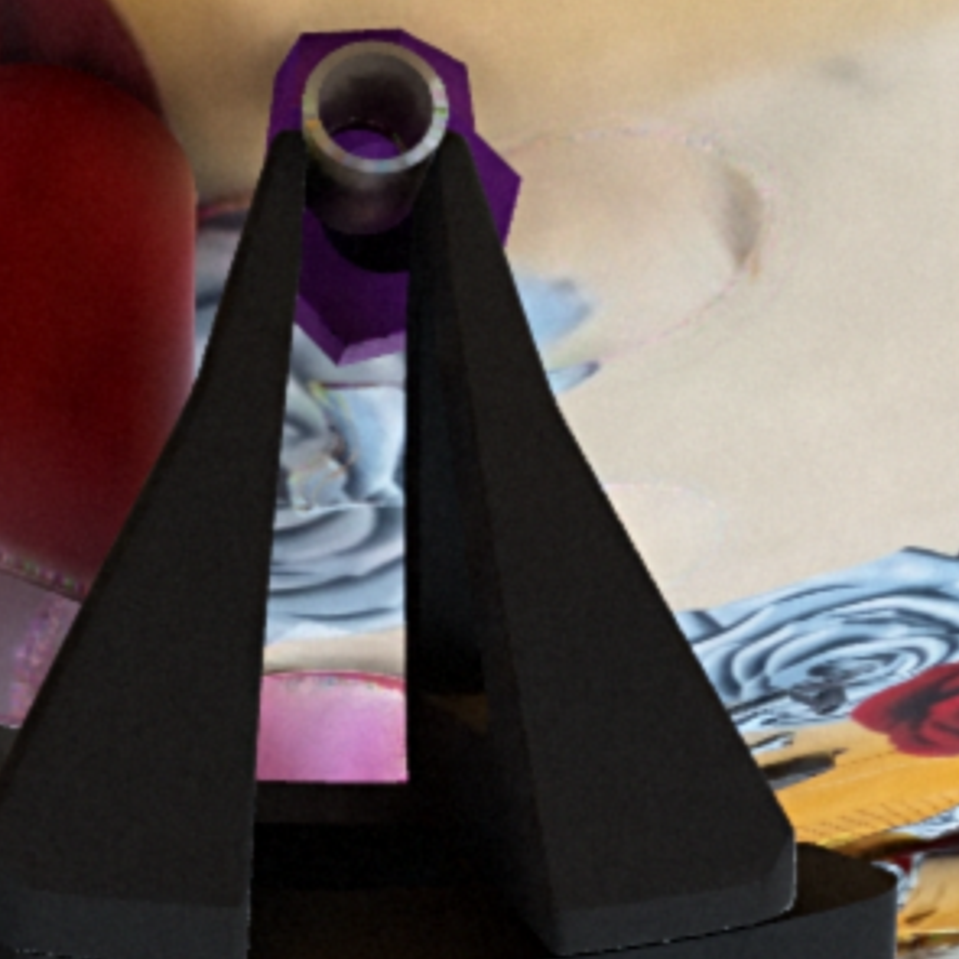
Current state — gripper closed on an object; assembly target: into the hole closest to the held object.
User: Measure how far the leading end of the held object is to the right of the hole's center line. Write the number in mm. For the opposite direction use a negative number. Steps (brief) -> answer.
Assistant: Leading end at (359, 176), hole at (386, 207)
Gap along the axis ≈ 10.5 mm
Pushed straight in, it lands at (354, 200)
Its miss has a component of 33.2 px to the left
Scale that way ≈ 7.74 px/mm
Offset = 33.2 / 7.74 = 4.3 mm
So: -4.3
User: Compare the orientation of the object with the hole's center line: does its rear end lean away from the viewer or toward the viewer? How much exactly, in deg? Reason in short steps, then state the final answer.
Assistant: Leading end at (359, 176)
10 mm back along its center line: (367, 143)
If it were straight, that would be at (366, 149)
The difference has a component of 6.3 px away from the viewer
At about 8.6 px/mm, that's 6.3 / 8.6 = 0.7 mm
Its rear end leans asin(0.7 / 10) = 4° that way, so its leading end points toward the viewer
So: 4° away
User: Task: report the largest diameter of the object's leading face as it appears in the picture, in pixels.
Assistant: 124
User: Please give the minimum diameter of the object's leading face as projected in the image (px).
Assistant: 114
